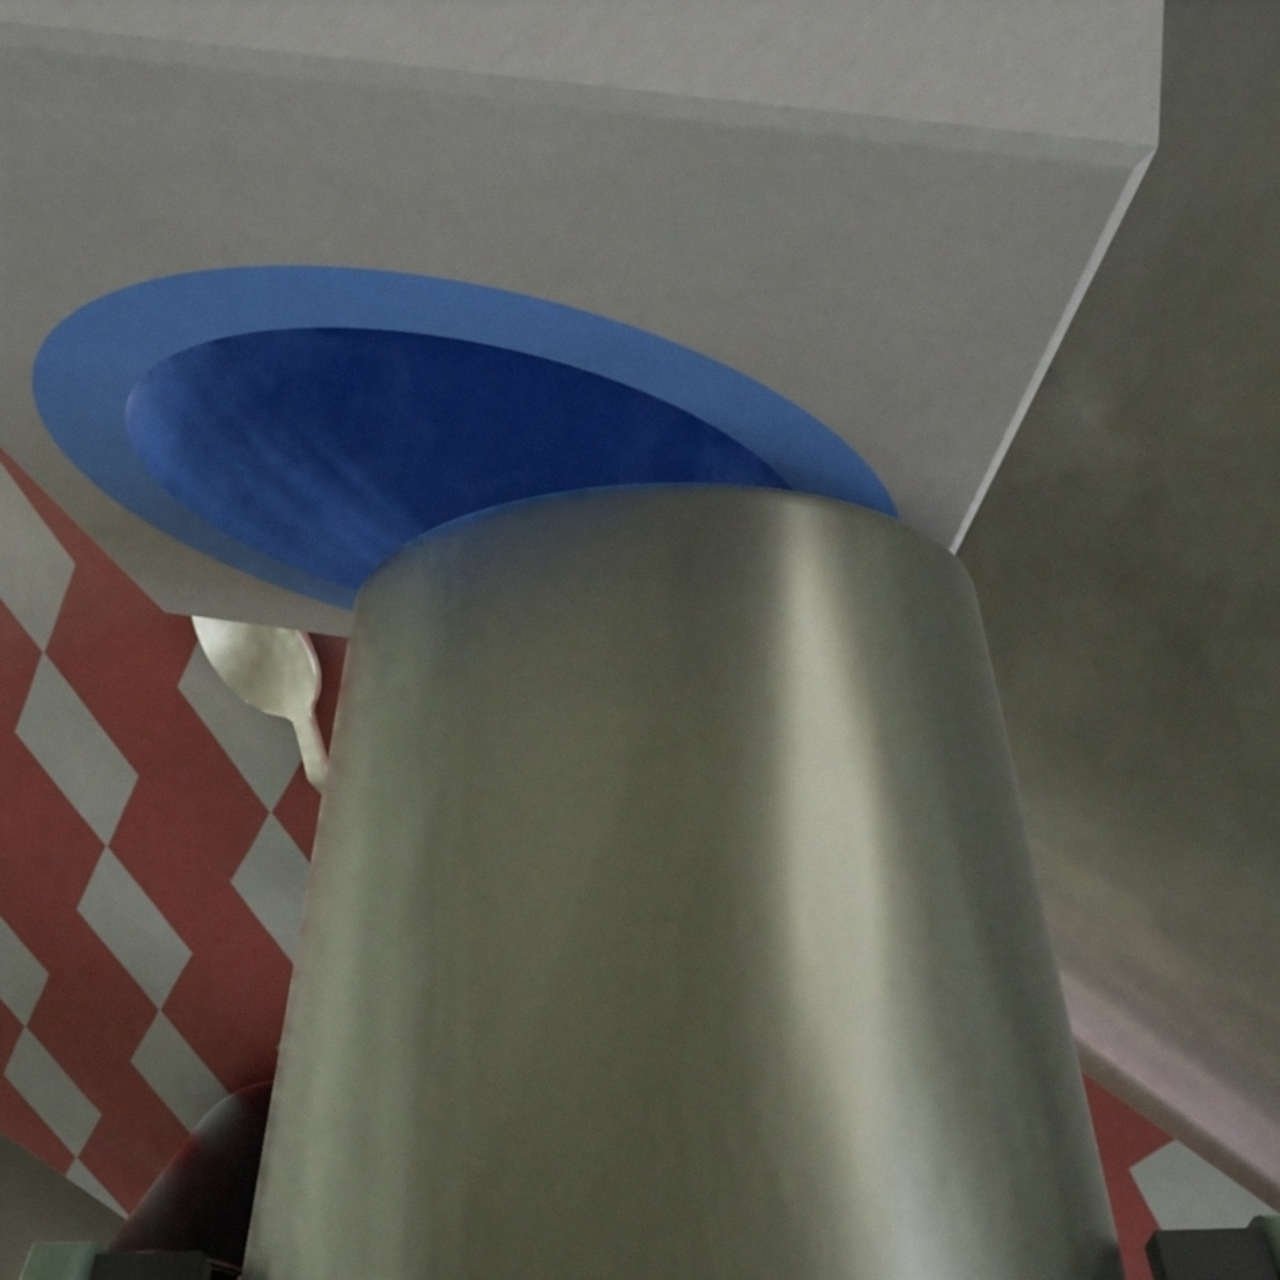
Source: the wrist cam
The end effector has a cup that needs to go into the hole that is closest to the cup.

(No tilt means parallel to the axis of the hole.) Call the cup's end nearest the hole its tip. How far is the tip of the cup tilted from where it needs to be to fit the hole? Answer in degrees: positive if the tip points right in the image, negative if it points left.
-9°

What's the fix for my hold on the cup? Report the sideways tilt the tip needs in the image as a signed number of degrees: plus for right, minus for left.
9°

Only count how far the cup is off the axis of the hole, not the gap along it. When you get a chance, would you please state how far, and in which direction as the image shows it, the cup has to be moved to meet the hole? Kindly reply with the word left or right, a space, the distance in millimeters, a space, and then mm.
left 19 mm

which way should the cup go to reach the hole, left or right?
left

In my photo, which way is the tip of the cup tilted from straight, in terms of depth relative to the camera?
Away from the camera

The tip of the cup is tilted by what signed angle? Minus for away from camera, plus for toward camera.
-4°

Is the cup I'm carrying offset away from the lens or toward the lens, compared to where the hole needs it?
It's offset toward the lens.

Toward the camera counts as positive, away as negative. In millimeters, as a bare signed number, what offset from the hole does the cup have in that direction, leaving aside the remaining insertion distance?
3

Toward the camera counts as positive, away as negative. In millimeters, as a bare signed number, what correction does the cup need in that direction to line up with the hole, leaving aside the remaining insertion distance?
-3
